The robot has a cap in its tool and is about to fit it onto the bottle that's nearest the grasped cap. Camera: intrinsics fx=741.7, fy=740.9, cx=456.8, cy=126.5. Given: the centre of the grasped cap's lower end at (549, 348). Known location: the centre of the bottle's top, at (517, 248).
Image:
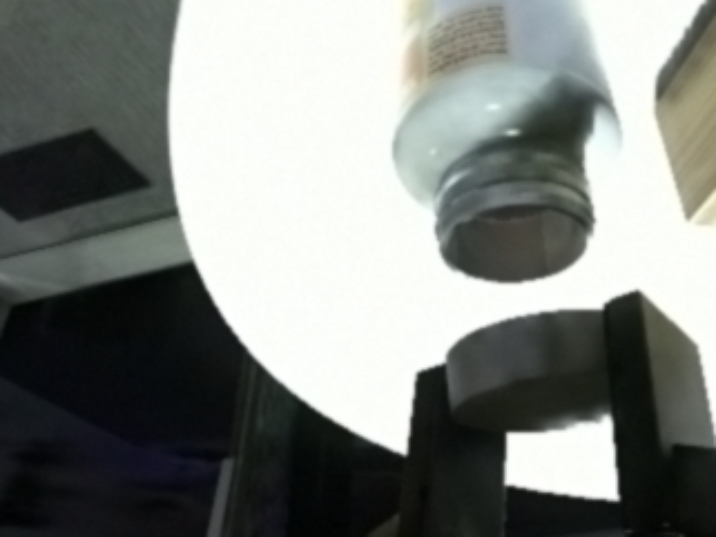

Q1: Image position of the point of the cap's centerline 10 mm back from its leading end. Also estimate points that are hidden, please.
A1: (558, 402)
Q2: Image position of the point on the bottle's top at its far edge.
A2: (522, 286)
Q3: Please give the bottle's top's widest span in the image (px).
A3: 156 px
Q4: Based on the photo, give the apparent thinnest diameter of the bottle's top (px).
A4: 82 px
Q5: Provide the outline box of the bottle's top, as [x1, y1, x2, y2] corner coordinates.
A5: [439, 203, 595, 286]
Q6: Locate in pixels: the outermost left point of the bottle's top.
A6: (439, 256)
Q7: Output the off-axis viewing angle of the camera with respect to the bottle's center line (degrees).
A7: 59°
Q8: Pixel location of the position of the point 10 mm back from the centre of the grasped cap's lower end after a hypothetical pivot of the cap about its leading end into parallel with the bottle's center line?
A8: (556, 400)
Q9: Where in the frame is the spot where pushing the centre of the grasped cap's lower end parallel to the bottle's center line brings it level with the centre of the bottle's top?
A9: (534, 229)
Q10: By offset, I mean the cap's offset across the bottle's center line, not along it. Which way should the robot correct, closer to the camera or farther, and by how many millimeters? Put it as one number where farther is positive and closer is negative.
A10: +7 mm
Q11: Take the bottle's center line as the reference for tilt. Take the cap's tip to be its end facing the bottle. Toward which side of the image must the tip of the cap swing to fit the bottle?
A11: Right
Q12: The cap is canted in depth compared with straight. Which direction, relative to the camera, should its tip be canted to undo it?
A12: Away from the camera
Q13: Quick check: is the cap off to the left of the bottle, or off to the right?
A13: It's off to the right.
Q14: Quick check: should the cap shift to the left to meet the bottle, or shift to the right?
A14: It should shift to the left.
